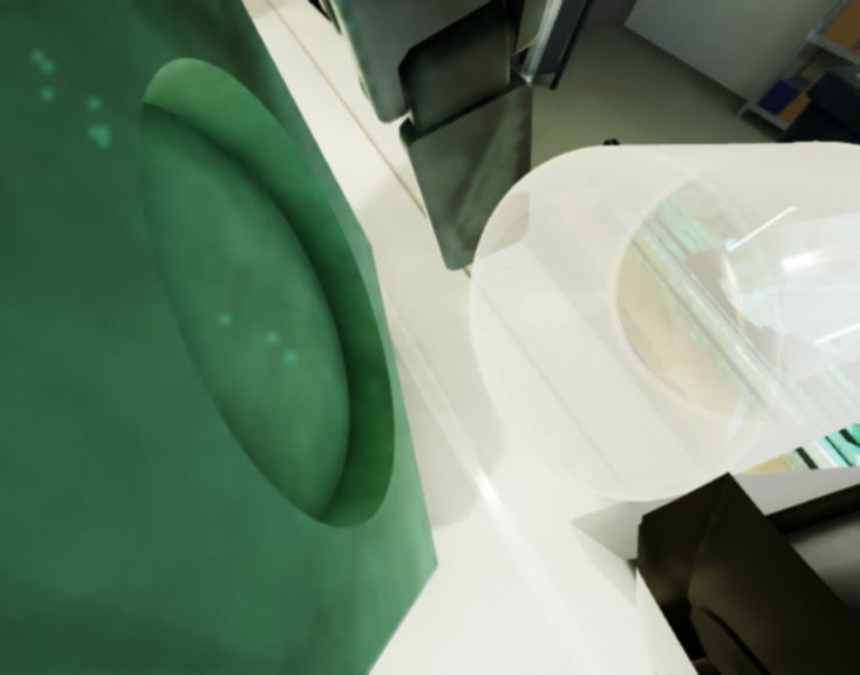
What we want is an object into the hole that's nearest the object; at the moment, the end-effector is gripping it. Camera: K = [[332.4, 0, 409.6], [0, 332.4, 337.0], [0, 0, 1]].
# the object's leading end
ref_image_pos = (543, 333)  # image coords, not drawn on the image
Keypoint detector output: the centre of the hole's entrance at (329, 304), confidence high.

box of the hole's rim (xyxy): [138, 61, 394, 527]
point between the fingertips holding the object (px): (543, 358)
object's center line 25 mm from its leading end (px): (638, 314)

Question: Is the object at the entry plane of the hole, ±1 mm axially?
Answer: no
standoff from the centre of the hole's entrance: 35.0 mm
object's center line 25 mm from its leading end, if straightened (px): (682, 293)
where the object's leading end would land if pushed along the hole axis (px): (370, 383)

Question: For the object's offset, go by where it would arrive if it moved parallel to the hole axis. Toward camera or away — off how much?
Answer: 10.0 mm away from the camera.

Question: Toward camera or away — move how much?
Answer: 10.0 mm toward the camera.

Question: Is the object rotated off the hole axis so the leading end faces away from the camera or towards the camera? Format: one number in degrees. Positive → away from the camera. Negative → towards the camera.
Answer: -25

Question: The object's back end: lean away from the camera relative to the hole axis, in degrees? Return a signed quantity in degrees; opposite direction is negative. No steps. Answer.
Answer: +25

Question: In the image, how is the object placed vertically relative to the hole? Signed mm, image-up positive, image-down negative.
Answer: -16.2 mm

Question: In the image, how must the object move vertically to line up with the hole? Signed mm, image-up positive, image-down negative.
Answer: +16.2 mm

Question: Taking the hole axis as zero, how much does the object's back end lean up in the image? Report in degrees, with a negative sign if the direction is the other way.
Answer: -7

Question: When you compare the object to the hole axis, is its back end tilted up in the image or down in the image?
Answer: down
